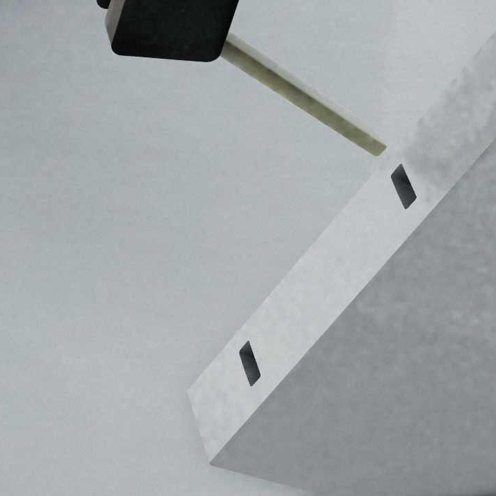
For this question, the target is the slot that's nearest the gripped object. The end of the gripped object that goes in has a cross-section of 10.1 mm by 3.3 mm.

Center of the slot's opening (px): [403, 186]
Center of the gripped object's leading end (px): [373, 141]
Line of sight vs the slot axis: 53 degrees
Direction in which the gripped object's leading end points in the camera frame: [0.64, 0.42, 0.64]
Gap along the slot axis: 9.8 mm
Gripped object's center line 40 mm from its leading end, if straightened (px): [216, 80]
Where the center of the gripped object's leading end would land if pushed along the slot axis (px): [409, 155]
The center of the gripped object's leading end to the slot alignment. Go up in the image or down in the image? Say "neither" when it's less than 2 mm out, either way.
Down
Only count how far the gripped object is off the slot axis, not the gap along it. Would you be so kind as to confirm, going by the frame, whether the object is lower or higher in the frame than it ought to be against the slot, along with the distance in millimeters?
Higher, 6.4 mm
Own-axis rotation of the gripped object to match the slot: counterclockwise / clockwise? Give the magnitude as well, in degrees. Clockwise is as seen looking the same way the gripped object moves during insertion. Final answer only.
Clockwise, 11 degrees
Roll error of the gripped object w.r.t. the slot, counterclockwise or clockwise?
Counterclockwise
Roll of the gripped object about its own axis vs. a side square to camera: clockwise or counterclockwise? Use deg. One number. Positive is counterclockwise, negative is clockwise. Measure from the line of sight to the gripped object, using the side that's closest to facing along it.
-12
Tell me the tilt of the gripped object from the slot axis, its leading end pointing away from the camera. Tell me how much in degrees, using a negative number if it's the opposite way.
5
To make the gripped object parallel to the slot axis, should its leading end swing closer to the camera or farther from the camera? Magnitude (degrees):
Closer, 5 degrees
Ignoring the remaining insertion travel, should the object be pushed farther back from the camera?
No.
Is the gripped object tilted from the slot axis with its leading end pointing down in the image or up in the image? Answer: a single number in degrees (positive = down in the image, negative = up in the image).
9
